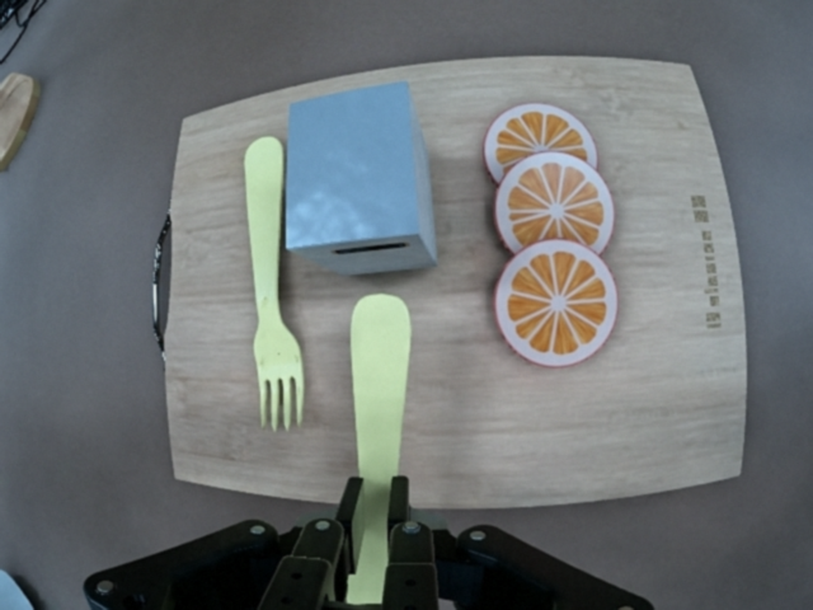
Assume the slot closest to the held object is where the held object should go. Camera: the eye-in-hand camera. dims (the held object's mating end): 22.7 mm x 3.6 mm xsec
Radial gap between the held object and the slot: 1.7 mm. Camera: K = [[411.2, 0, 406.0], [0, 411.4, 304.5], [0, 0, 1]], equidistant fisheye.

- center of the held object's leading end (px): x=380, y=293
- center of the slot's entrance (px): x=370, y=248
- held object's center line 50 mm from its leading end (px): x=381, y=425
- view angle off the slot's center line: 77°
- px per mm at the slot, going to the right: 2.8
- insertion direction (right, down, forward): [-0.06, -0.99, 0.09]
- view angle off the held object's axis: 83°
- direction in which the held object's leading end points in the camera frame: [-0.01, -1.00, 0.09]
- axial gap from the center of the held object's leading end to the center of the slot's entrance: 15.5 mm
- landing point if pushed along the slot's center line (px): x=378, y=253

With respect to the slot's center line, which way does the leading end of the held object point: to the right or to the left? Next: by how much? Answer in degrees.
right, 3°

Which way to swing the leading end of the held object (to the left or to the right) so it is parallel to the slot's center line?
left

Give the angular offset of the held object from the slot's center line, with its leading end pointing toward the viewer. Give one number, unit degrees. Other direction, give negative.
1

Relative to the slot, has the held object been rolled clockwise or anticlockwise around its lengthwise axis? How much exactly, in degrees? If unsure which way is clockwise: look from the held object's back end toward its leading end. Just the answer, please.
clockwise, 9°

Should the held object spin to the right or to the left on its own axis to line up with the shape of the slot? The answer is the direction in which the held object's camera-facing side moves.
left

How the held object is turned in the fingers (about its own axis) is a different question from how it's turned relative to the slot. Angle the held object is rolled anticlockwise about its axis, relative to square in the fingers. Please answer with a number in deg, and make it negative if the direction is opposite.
0

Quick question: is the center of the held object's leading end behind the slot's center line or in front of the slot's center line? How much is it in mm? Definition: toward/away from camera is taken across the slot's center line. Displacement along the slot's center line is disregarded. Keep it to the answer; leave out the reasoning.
behind, 8.7 mm

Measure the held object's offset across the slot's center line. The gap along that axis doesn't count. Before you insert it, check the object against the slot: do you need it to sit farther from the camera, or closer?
Closer
